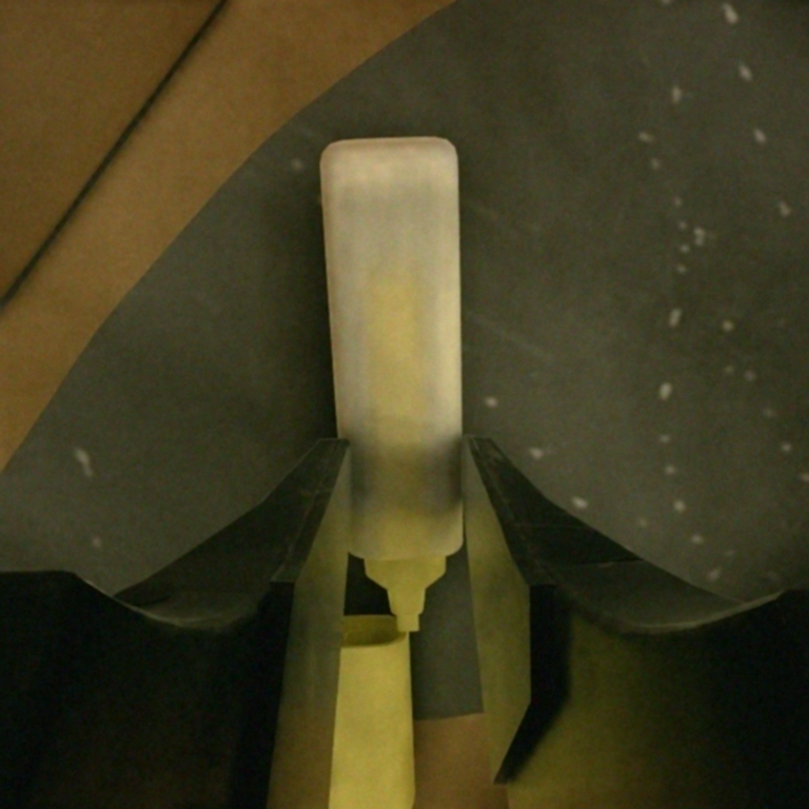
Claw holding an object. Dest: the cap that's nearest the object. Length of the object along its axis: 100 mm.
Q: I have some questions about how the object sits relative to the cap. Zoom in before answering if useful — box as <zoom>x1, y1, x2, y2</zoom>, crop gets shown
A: <zoom>270, 449, 630, 809</zoom>
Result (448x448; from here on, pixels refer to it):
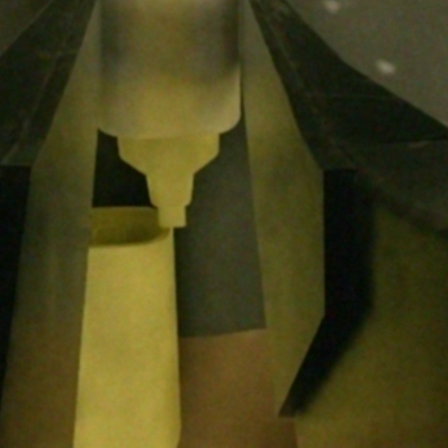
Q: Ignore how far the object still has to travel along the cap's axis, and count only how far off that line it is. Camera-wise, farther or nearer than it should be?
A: Nearer
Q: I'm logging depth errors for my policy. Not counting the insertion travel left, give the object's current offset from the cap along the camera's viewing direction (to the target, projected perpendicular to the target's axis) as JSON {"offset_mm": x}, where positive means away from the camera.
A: {"offset_mm": -3.7}
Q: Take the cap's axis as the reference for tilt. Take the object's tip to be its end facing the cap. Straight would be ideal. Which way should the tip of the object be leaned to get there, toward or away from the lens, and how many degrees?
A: Toward the lens, 12.8°
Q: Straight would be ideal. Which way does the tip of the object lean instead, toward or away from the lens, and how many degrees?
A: Away from the lens, 12.8°
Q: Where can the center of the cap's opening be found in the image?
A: (105, 226)
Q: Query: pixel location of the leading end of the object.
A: (172, 224)
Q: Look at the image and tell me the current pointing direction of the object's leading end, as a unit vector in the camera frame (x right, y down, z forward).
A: [0.03, 0.92, 0.39]
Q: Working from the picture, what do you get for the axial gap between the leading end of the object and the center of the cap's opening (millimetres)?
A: 1.3 mm
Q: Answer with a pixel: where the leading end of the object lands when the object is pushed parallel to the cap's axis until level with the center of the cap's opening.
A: (172, 231)
